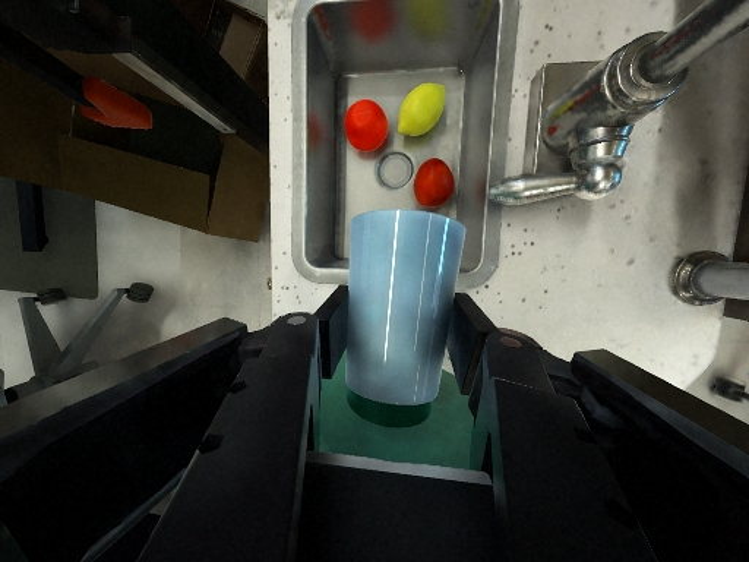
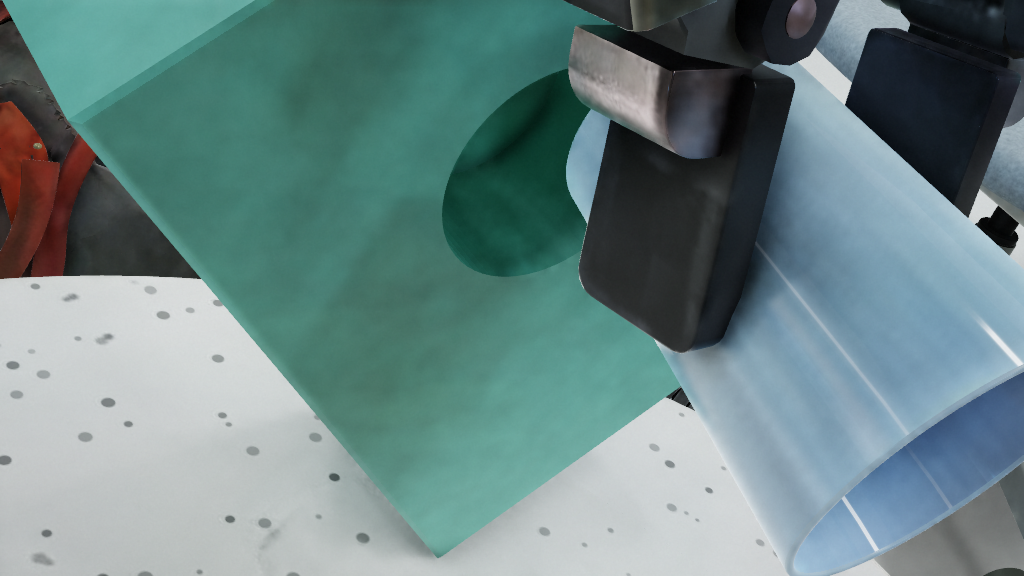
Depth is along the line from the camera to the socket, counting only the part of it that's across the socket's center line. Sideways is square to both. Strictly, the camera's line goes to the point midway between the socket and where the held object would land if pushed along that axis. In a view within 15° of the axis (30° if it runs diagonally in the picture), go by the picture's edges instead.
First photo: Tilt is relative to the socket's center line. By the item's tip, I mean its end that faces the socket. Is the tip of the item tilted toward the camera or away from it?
toward

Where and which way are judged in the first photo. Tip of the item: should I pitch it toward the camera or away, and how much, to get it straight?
Away, 9°

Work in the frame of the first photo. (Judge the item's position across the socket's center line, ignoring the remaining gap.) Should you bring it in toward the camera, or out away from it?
Out away from it

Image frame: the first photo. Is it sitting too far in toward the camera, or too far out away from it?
Too far in toward the camera

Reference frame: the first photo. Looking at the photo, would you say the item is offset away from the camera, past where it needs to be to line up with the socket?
No
